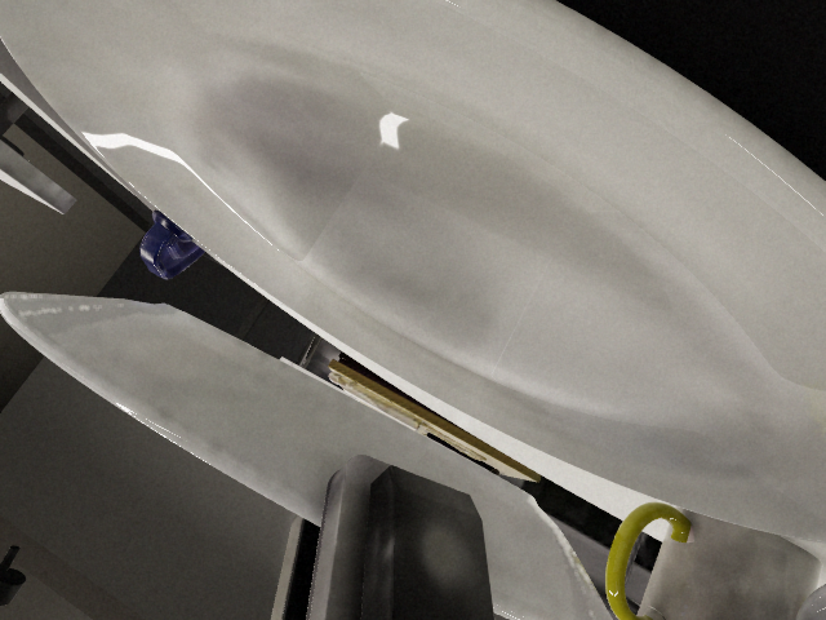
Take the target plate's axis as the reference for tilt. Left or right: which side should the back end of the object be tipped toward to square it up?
Left

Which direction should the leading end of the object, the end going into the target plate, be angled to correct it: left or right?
right

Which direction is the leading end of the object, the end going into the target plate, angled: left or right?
left

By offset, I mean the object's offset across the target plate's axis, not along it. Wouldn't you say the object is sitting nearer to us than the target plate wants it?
No

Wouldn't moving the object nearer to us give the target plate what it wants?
Yes

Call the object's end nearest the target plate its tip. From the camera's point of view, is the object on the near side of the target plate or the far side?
The far side.
